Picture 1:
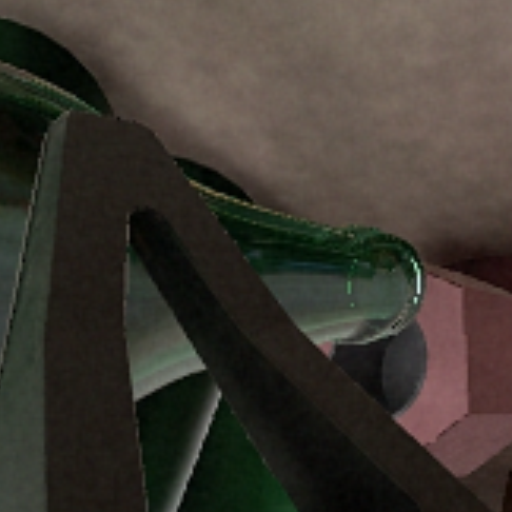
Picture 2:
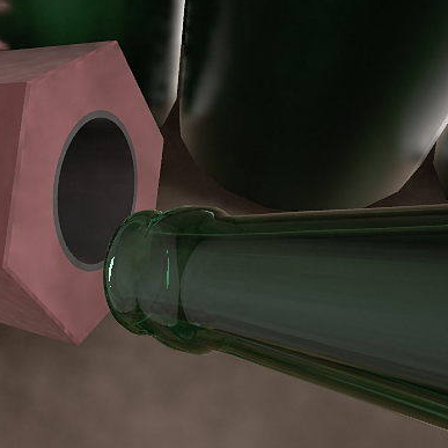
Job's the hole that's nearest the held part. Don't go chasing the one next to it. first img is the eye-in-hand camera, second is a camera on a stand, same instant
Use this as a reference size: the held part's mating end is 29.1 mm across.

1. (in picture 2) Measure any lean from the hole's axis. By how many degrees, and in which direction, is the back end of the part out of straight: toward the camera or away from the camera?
8°, toward the camera
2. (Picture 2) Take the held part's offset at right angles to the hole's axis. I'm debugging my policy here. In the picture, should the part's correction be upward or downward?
Upward
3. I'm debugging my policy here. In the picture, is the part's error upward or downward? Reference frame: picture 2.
Downward
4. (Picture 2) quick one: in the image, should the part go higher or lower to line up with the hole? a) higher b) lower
a
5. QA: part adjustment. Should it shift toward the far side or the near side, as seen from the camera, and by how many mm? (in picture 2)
Near side, 14 mm
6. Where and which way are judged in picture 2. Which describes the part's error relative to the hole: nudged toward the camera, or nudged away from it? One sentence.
It's nudged away from the camera.
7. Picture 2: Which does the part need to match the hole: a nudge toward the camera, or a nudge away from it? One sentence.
It needs a nudge toward the camera.
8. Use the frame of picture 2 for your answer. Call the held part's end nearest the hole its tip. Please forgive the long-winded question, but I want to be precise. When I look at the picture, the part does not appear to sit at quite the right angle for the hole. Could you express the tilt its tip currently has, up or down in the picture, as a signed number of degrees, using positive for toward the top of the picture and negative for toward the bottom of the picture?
-2°
